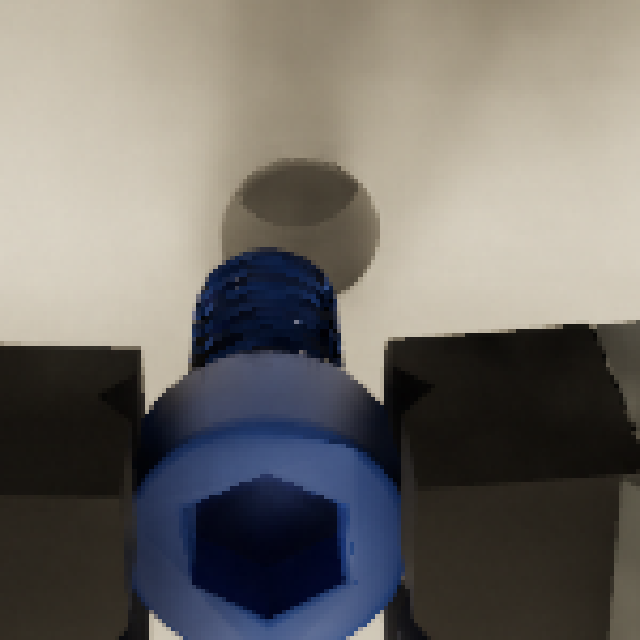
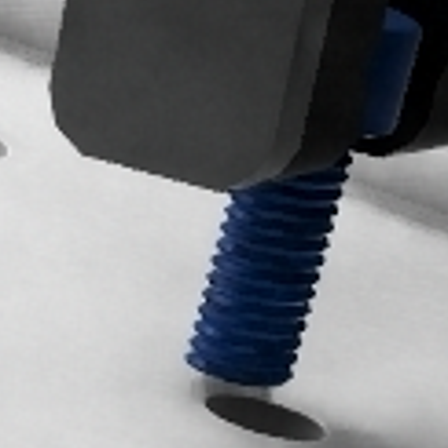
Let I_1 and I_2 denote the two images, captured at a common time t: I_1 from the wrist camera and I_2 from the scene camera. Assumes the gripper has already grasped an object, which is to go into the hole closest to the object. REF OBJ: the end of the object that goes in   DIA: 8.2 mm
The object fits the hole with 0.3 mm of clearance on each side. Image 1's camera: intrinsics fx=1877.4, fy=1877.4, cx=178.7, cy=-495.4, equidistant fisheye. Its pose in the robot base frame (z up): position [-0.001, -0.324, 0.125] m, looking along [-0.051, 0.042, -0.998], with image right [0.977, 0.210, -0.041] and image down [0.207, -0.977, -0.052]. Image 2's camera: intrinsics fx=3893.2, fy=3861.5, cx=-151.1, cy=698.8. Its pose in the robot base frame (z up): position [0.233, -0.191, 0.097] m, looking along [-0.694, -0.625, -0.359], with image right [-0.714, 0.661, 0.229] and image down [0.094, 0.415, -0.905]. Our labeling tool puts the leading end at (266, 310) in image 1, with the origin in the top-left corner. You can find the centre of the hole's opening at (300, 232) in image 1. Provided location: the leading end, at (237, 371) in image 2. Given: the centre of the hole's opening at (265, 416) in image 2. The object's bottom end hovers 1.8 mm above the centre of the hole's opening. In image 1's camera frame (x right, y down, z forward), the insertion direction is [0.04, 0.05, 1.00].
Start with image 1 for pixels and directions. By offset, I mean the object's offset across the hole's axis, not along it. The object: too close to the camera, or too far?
Too far
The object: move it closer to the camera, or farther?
Closer
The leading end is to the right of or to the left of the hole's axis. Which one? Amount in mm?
Left, 2 mm
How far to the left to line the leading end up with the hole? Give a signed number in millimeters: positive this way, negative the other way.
-2
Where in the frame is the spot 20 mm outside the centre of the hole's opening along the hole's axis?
(309, 365)
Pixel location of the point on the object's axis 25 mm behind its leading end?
(266, 511)
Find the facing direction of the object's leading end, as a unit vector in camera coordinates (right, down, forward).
[0.04, 0.04, 1.00]
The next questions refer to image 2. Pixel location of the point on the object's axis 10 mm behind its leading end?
(271, 245)
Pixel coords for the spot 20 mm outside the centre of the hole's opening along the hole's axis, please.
(339, 160)
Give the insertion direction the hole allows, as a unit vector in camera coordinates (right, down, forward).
[-0.23, 0.90, 0.36]
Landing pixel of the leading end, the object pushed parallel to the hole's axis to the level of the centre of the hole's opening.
(230, 394)
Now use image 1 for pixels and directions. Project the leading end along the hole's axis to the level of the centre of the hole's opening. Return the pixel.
(265, 298)
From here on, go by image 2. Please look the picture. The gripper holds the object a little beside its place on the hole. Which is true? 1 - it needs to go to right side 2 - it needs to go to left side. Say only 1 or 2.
1
